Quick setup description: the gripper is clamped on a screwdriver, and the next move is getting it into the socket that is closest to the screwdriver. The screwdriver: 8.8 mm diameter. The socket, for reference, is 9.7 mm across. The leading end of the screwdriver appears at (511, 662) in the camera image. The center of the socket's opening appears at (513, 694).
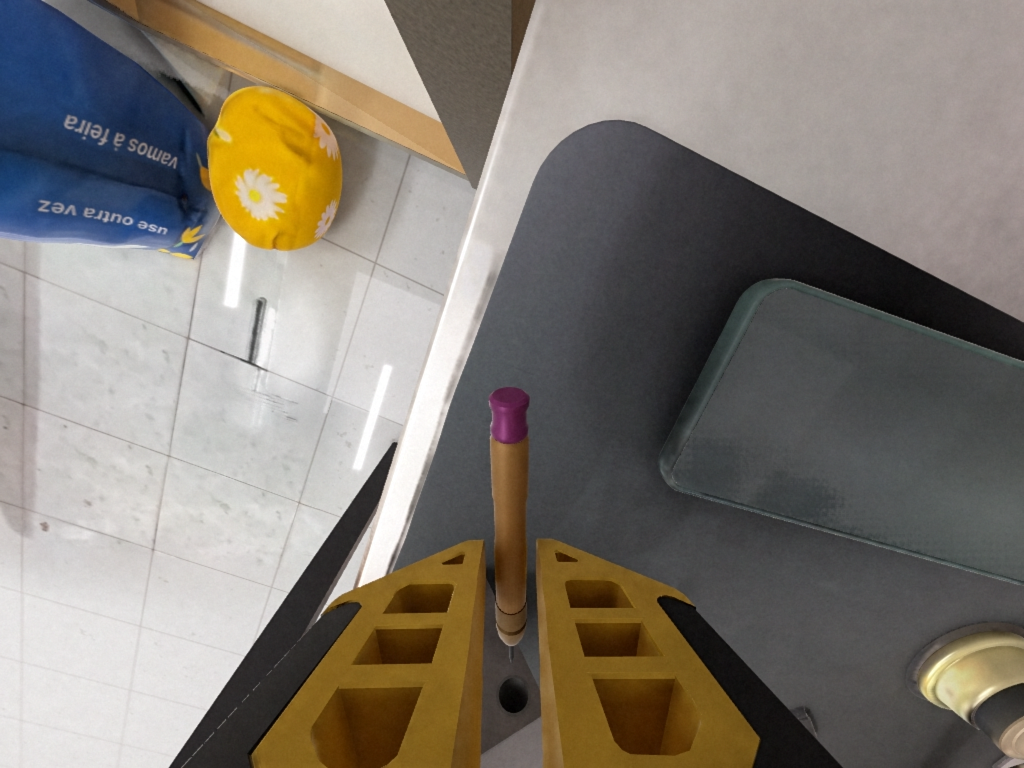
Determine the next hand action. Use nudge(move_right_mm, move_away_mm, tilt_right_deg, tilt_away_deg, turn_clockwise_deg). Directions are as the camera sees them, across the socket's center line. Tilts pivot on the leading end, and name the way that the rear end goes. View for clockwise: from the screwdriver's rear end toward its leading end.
nudge(0.5, -0.6, 0, 8, 0)
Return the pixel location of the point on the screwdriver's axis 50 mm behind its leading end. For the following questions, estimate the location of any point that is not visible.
(510, 556)
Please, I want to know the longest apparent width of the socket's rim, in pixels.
35 px
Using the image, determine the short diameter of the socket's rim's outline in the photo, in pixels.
29 px
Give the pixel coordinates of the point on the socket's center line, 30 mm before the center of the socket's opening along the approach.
(512, 629)
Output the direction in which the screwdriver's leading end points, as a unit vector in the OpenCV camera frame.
[0.00, 0.90, 0.45]
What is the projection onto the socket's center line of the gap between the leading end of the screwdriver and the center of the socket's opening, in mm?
14.6 mm
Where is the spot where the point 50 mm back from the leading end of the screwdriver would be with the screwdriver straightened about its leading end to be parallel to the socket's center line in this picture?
(509, 535)
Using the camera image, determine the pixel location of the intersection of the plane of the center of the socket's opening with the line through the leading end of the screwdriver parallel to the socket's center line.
(512, 692)
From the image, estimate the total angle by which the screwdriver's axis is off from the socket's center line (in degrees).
8°
